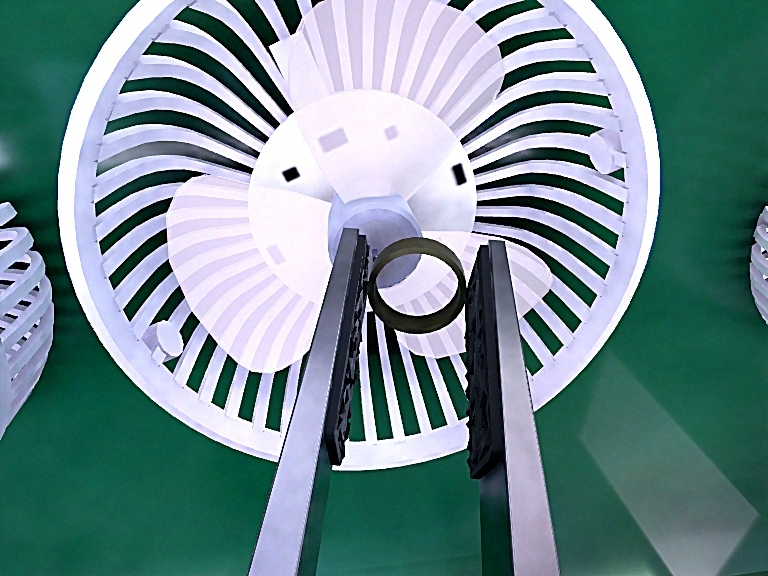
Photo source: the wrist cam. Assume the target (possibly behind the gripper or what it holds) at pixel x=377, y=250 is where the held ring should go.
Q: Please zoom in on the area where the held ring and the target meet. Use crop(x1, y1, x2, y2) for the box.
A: crop(250, 130, 550, 430)
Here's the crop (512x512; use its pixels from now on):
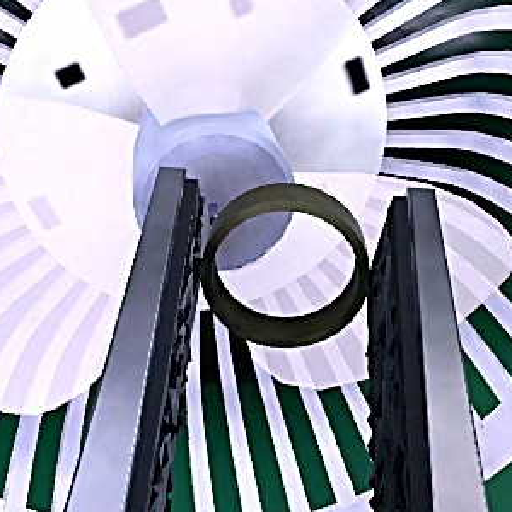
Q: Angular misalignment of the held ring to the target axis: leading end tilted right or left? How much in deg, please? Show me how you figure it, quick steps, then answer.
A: Leading end at (284, 257)
10 mm back along its center line: (284, 286)
If it were straight, that would be at (296, 286)
The difference has a component of 11.2 px left
At about 6.07 px/mm, that's 11.2 / 6.07 = 1.8 mm
Its back end leans asin(1.8 / 10) = 10° that way, so its leading end points right
Answer: 10° right
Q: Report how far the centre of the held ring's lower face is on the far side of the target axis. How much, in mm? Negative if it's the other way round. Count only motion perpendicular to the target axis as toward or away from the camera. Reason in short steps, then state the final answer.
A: Leading end at (284, 257), target at (216, 205)
Gap along the axis ≈ 10.2 mm
Pushed straight on, it lands at (274, 232)
Its miss has a component of 43.6 px farther from the camera
Scale that way ≈ 4.81 px/mm
Offset = 43.6 / 4.81 = 9.1 mm
Answer: 9.1
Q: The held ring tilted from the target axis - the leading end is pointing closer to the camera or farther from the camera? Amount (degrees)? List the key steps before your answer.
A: Leading end at (284, 257)
10 mm back along its center line: (284, 286)
If it were straight, that would be at (296, 286)
The difference has a component of 3.4 px closer to the camera
At about 5.11 px/mm, that's 3.4 / 5.11 = 0.7 mm
Its back end leans asin(0.7 / 10) = 4° that way, so its leading end points farther from the camera
Answer: 4° farther
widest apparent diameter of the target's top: 158 px
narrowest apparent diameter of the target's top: 143 px
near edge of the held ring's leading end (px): (263, 185)
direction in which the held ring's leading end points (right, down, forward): [0.08, -0.48, 0.87]
